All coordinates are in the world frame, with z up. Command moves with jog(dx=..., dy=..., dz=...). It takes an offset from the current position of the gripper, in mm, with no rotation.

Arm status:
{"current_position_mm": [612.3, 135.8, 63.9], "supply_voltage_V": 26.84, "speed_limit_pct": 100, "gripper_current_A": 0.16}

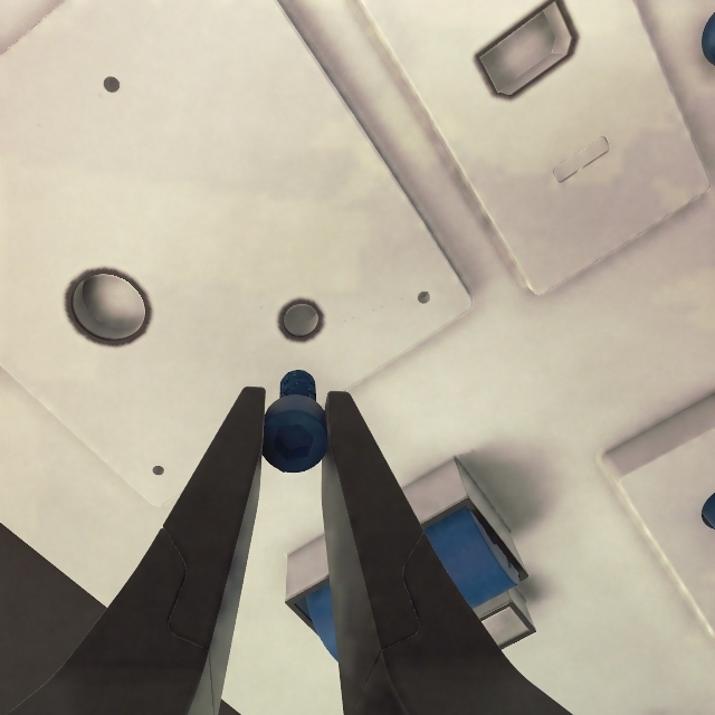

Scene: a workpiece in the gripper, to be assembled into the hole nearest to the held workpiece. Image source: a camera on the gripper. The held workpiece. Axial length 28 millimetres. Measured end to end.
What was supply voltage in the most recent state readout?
26.84 V
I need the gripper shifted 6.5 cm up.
jog(dx=0.0, dy=0.0, dz=65.0)
